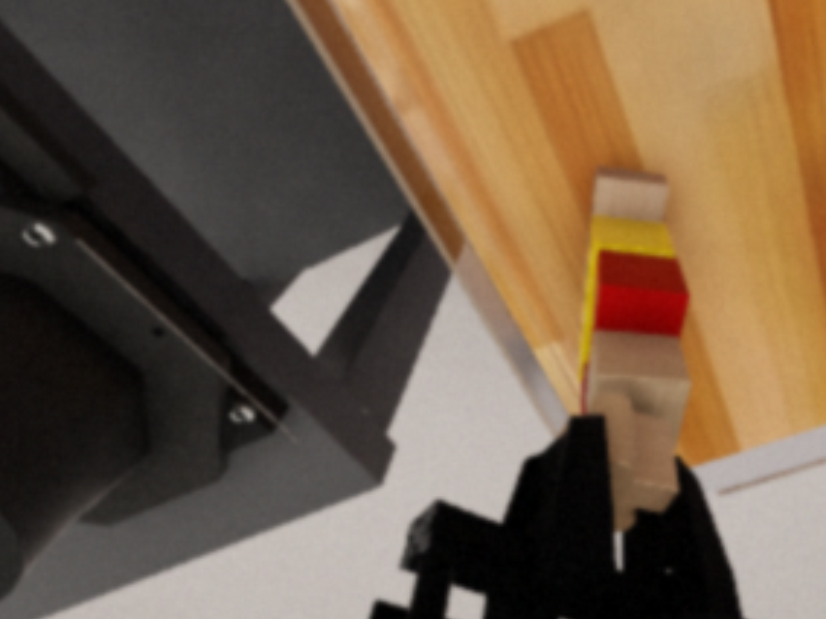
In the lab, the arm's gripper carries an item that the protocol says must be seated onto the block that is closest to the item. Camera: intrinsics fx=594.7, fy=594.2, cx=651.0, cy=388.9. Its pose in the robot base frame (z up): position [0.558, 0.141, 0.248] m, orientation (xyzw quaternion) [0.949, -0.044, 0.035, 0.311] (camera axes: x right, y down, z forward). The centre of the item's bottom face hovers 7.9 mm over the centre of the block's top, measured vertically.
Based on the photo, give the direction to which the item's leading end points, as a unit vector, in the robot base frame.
[0.03, 0.13, -0.99]
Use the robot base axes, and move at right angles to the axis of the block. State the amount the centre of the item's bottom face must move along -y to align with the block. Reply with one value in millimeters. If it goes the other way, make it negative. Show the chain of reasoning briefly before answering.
Move right ≈ 8.0 mm, along [1.00, -0.02, 0.00]
Move to the far side ≈ 2.8 mm, along [-0.02, -1.00, 0.00]
y: 8.0 × -0.02 + 2.8 × -1.0 = -3.0 mm
Final answer: 3.0
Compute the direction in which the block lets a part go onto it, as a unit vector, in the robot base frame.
[0.00, 0.00, -1.00]
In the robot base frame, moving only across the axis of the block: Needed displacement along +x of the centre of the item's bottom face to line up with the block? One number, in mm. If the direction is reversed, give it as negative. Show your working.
Move right ≈ 8.0 mm, along [1.00, -0.02, 0.00]
Move to the far side ≈ 2.8 mm, along [-0.02, -1.00, 0.00]
x: 8.0 × 1.0 + 2.8 × -0.02 = 7.9 mm
Final answer: 7.9
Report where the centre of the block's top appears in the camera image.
(637,417)
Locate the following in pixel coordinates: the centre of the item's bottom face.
(612,429)
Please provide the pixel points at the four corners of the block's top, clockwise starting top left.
(596,376), (692,383), (675,454), (586,449)
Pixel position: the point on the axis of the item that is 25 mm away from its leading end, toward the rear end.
(614,498)
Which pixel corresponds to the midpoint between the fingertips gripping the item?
(613,458)
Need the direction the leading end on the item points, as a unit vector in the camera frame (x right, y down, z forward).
[-0.07, -0.69, 0.72]
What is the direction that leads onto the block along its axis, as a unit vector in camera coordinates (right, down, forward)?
[-0.09, -0.59, 0.80]
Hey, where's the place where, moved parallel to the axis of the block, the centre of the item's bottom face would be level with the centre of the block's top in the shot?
(611,413)
